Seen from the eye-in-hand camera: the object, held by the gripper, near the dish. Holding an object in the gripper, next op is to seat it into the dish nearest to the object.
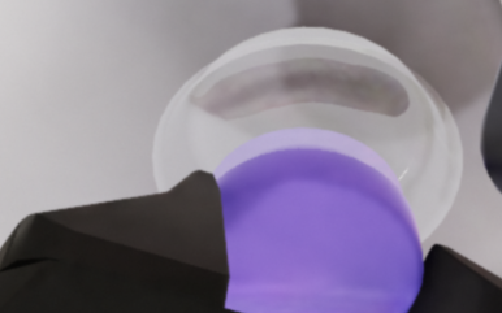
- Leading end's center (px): (303, 215)
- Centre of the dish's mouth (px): (306, 170)
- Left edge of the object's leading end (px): (201, 213)
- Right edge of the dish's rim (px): (453, 174)
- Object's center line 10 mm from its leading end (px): (303, 247)
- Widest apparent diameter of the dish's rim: 291 px
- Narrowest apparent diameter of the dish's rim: 228 px
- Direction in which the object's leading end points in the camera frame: [0.01, -0.57, 0.82]
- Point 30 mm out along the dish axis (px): (304, 279)
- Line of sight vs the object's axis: 34 degrees
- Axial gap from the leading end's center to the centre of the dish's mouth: 13.2 mm
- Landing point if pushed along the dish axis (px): (304, 170)

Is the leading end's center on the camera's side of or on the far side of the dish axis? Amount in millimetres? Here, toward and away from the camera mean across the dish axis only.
0.1 mm to the far side

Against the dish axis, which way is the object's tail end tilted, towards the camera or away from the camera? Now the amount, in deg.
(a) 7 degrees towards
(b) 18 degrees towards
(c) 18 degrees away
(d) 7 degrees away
a

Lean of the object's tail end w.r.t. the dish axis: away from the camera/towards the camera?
Towards

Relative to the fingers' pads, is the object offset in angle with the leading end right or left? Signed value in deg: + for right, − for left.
0
